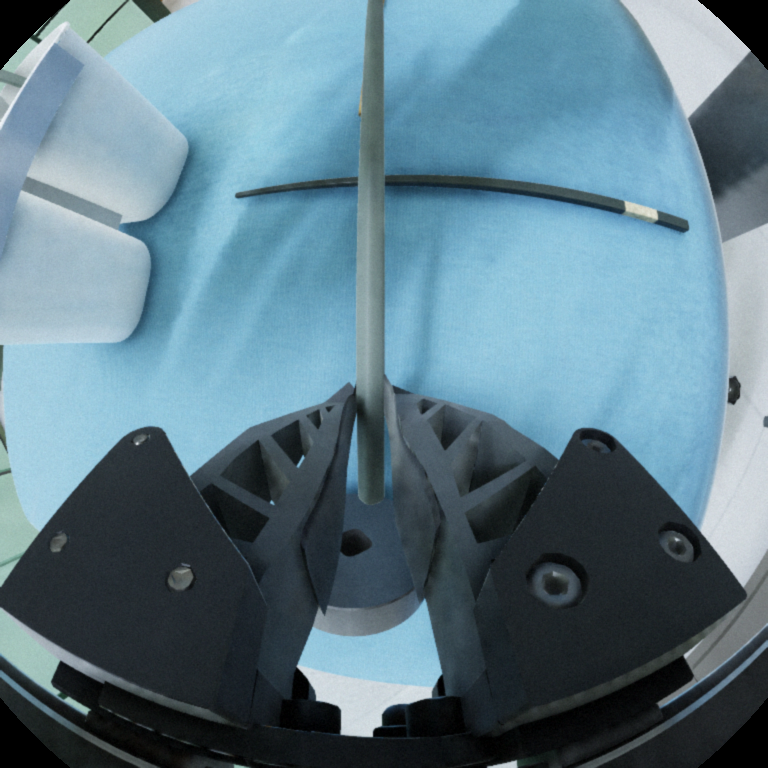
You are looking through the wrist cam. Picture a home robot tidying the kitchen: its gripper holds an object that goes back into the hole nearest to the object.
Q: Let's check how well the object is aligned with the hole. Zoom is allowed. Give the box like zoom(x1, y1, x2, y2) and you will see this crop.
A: zoom(280, 410, 480, 610)
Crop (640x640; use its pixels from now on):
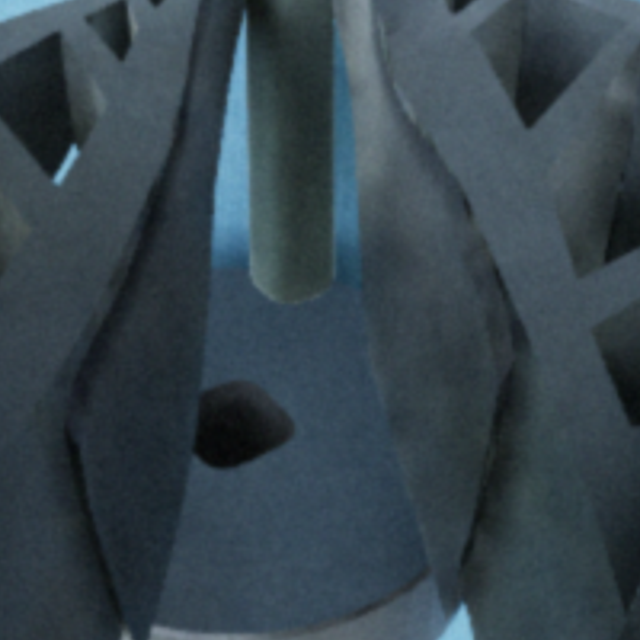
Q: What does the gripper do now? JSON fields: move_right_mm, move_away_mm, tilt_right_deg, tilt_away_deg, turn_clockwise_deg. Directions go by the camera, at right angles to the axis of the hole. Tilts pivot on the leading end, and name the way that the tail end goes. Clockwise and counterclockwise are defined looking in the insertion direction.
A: {"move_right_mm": -6.5, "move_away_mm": 3.3, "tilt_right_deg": 0, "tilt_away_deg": -9, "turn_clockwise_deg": 0}
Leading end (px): [292, 289]
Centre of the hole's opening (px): [231, 422]
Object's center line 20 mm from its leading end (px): [290, 96]
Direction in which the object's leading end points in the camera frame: [0.00, 0.98, 0.19]
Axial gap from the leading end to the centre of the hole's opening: 22 mm
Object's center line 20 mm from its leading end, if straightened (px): [293, 112]
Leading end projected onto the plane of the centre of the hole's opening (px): [292, 443]
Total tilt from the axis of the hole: 9 degrees
